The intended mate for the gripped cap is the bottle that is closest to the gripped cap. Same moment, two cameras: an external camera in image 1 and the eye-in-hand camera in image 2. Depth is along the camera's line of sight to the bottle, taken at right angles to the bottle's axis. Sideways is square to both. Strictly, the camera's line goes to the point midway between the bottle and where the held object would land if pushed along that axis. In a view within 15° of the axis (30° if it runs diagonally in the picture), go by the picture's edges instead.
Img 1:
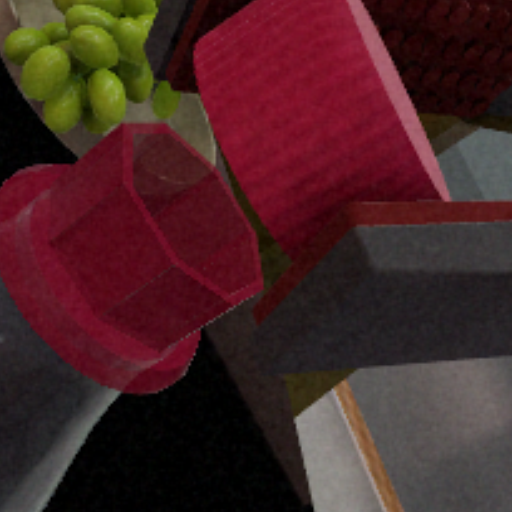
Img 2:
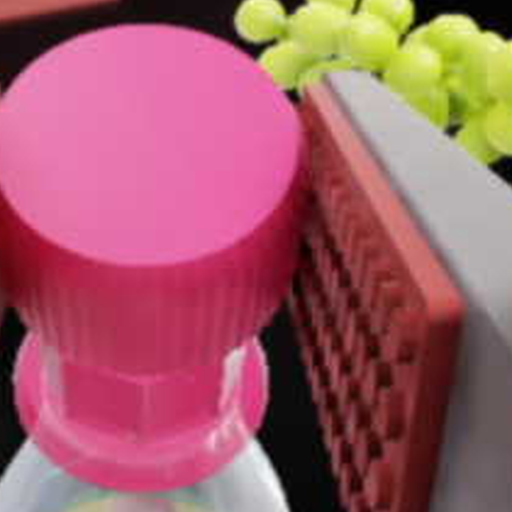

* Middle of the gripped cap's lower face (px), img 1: (274, 167)
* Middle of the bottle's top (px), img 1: (198, 211)
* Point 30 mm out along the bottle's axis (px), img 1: (416, 53)
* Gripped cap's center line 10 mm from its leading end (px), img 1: (350, 122)
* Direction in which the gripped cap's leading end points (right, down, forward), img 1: [-0.86, 0.38, 0.35]
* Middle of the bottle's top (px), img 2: (142, 293)
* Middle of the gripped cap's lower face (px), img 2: (146, 246)
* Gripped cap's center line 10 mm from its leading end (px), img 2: (145, 182)
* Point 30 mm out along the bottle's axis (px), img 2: (145, 69)
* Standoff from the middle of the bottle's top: 1.0 cm
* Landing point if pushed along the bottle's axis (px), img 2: (145, 310)
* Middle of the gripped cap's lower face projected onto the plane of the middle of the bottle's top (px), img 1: (209, 214)
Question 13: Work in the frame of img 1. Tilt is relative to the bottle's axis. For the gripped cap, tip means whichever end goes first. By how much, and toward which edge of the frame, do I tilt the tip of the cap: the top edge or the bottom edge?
4° toward the bottom edge
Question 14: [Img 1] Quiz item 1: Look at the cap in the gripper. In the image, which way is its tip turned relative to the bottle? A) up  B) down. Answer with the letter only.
A
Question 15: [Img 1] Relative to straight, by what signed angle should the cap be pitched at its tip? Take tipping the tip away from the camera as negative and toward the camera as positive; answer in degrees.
-5°
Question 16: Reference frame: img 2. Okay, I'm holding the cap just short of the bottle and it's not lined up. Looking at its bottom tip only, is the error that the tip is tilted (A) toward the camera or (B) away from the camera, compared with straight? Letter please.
B
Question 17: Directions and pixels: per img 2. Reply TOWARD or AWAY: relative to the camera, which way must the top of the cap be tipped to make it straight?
AWAY
